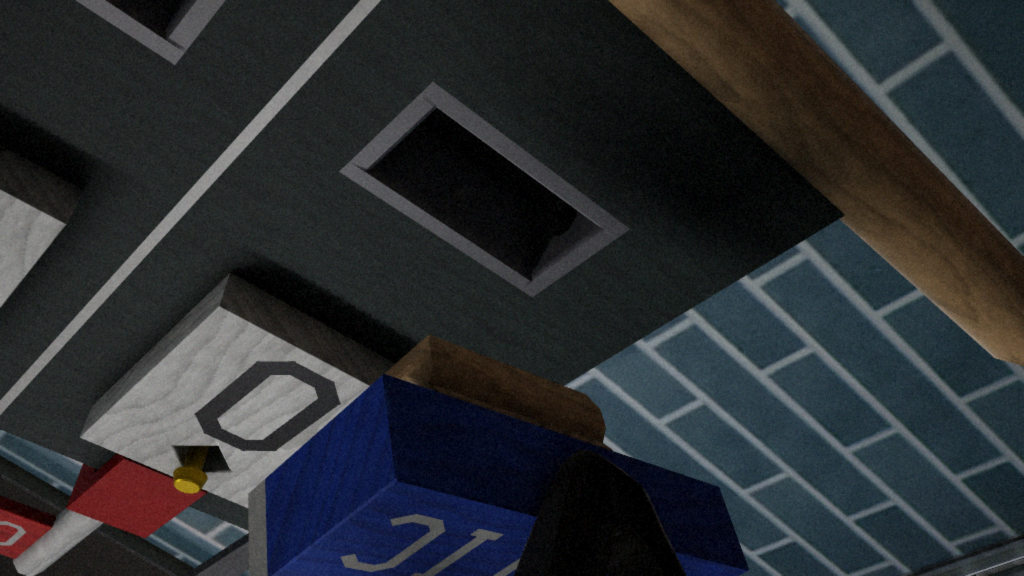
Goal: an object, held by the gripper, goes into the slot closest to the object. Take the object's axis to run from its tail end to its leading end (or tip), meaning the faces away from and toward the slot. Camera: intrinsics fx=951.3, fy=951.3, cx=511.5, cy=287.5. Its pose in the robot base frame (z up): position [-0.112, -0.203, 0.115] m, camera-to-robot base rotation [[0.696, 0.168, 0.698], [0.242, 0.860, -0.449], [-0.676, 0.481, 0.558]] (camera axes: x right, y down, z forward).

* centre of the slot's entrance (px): (487, 200)
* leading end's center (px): (484, 388)
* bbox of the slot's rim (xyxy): [367, 107, 601, 279]
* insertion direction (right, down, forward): [0.03, -0.73, 0.68]
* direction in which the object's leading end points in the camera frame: [-0.19, -0.75, 0.63]
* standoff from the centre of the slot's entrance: 36 mm
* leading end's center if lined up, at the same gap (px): (478, 343)
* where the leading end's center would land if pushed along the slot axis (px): (492, 246)

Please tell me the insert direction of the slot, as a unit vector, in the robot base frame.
[0.37, -0.93, 0.01]

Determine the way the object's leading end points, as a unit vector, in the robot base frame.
[0.18, -0.98, 0.12]

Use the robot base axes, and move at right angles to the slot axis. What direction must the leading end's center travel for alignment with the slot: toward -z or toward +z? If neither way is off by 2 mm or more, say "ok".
-z

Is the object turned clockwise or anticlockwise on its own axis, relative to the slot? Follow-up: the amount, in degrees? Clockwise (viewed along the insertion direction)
0°

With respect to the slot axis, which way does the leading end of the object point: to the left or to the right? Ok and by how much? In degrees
12° left

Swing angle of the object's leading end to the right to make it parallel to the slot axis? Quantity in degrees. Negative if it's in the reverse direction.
12

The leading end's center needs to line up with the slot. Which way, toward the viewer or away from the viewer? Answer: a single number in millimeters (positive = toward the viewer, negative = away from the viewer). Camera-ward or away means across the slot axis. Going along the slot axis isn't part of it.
12

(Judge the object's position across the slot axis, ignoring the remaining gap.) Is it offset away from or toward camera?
Away

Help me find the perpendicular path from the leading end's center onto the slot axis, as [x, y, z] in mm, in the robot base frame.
[-8.3, -3.4, -8.6]

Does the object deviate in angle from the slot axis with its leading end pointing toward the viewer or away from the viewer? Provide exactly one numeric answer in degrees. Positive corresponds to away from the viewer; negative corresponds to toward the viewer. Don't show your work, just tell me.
-2

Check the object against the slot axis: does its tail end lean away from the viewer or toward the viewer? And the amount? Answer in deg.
2° away
